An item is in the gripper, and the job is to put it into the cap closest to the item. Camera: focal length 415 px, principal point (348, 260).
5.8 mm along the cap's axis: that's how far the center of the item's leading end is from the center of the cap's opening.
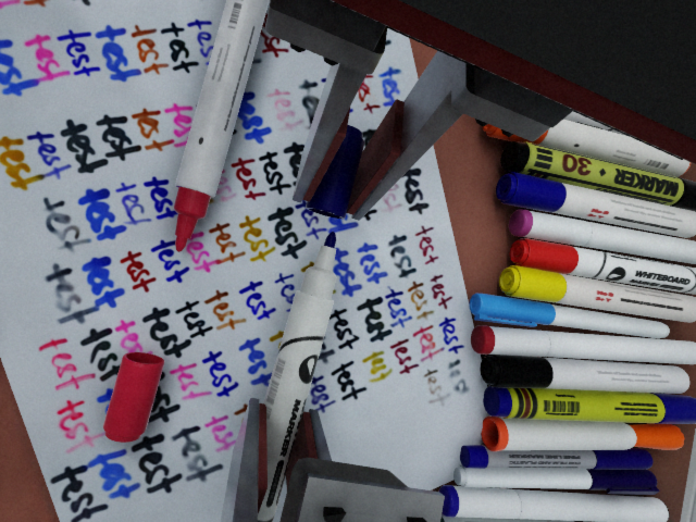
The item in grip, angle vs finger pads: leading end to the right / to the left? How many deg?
0°
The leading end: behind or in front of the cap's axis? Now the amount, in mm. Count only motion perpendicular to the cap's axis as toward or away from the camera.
Unclear from this view: somewhere between 8.0 mm in front and 8.0 mm behind. I'd look again from closer, or from another side.
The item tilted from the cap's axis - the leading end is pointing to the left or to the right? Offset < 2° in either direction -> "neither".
neither
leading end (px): (333, 231)
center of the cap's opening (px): (325, 213)
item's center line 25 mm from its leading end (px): (316, 291)
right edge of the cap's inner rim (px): (341, 218)
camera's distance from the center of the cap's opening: 16.7 cm
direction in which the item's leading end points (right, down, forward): [0.27, -0.96, 0.05]
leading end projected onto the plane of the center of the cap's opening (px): (337, 217)
